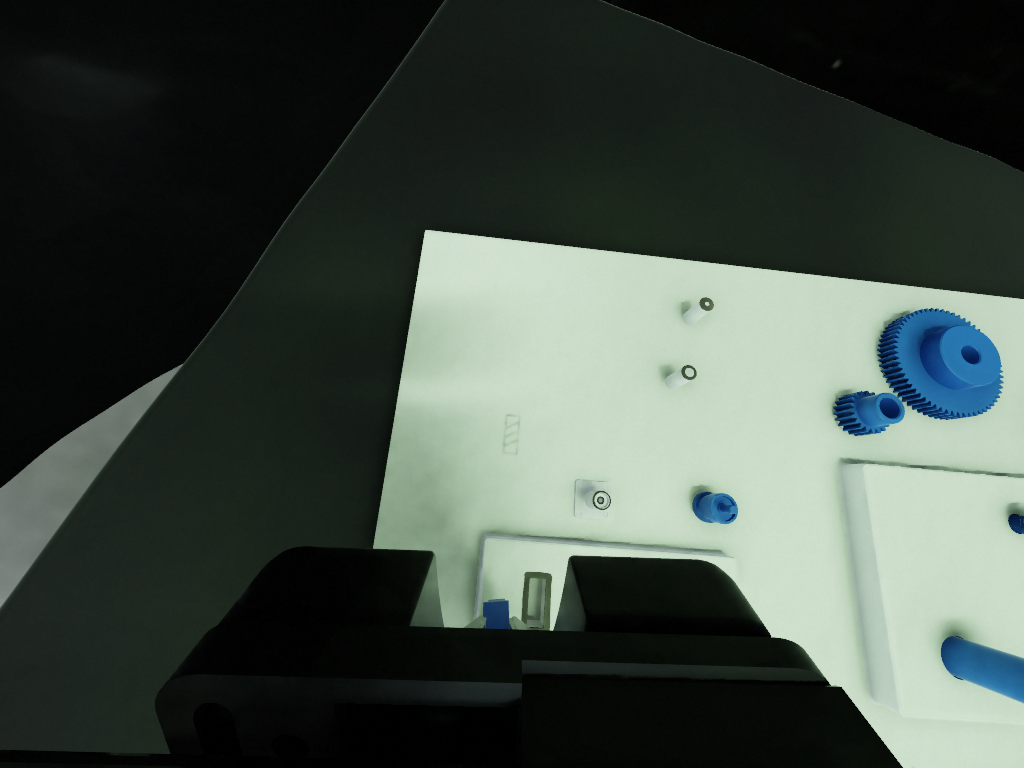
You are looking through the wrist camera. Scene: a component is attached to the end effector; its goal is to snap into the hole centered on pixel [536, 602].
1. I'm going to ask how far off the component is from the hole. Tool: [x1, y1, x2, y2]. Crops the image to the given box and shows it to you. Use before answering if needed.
[410, 500, 570, 660]
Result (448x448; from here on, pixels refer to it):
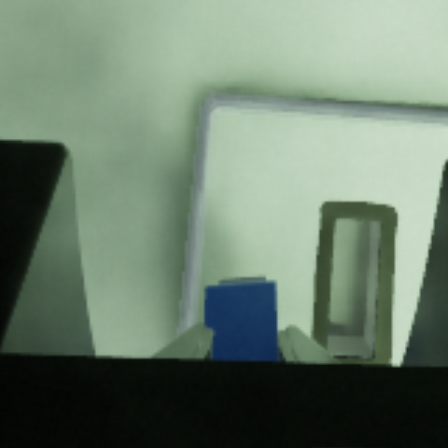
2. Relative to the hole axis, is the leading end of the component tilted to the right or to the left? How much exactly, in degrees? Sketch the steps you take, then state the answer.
Leading end at (246, 350)
10 mm back along its center line: (245, 373)
If it were straight, that would be at (249, 375)
The difference has a component of 3.3 px to the left
At about 7.75 px/mm, that's 3.3 / 7.75 = 0.4 mm
Its tail end leans asin(0.4 / 10) = 2° that way, so its leading end points to the right
Answer: Right, 2°
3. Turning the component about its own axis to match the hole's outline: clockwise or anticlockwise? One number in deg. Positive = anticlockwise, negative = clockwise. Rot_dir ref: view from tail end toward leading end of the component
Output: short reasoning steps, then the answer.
Across its leading end, its midline runs from (223, 352) to (269, 348)
Matched to the hole, that would run from (223, 348) to (269, 352)
So it's rolled about 9° anticlockwise
Answer: -9
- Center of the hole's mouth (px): (354, 288)
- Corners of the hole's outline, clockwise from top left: (335, 217), (382, 221), (374, 360), (325, 356)
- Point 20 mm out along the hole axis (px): (373, 328)
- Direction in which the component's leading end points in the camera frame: [-0.02, 0.29, 0.96]
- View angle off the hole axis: 16°
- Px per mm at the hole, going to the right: 6.5
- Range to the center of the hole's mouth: 19.5 cm
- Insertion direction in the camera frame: [-0.07, 0.26, 0.96]
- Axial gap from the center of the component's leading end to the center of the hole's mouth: 14.0 mm
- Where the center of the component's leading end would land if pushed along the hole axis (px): (243, 319)
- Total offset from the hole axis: 17.7 mm
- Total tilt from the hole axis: 3°
